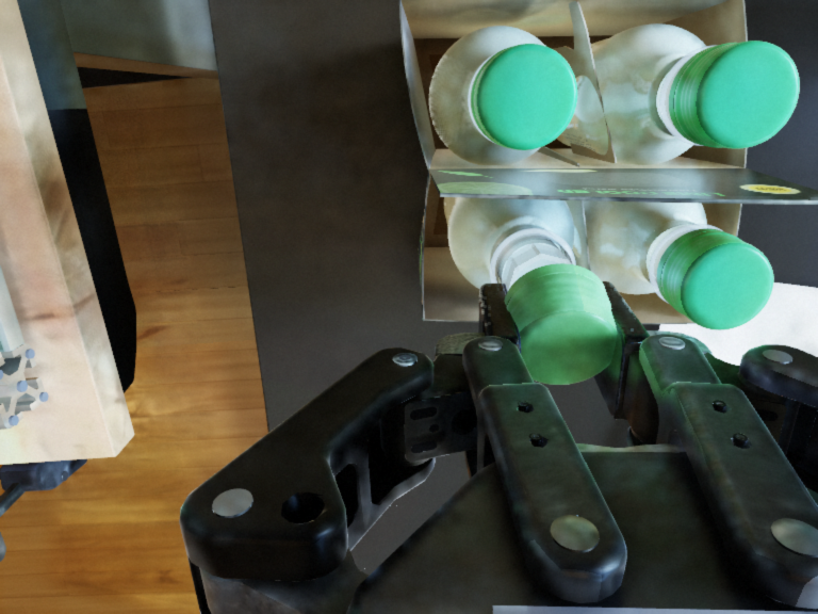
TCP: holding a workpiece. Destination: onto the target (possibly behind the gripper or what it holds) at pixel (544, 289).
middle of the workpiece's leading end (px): (554, 303)
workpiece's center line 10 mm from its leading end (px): (560, 330)
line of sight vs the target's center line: 20°
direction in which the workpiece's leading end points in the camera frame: [0.03, -0.66, 0.75]
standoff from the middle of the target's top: 13.9 mm
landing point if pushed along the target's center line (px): (544, 287)
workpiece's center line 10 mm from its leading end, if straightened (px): (562, 316)
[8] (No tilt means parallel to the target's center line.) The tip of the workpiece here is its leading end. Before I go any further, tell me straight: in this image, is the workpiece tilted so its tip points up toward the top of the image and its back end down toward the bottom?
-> Yes
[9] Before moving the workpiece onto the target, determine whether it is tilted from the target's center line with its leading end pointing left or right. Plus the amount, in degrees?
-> 1° right
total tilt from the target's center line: 22°
